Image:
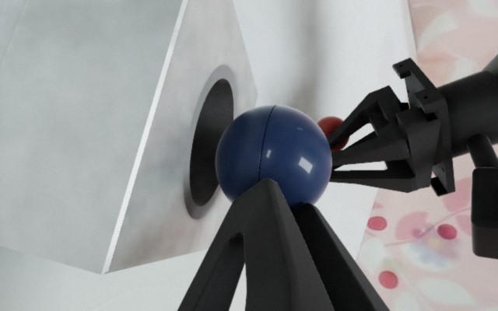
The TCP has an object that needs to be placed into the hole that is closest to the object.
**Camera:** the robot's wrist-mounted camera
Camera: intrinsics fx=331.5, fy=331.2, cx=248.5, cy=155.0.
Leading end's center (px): (219, 156)
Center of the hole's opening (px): (215, 143)
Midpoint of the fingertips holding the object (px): (274, 202)
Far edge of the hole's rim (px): (229, 147)
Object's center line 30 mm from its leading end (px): (315, 167)
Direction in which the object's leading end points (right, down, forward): [-0.96, -0.10, 0.26]
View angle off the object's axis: 70°
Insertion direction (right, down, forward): [-0.97, -0.19, 0.17]
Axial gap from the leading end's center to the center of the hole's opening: 2.2 mm
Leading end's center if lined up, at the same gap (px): (221, 144)
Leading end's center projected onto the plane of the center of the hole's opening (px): (212, 155)
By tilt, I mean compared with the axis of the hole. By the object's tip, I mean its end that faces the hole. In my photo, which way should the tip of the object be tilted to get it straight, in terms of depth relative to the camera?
Toward the camera
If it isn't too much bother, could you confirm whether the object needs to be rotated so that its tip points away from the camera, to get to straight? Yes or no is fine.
No
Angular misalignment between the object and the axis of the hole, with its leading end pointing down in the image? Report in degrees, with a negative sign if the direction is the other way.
5
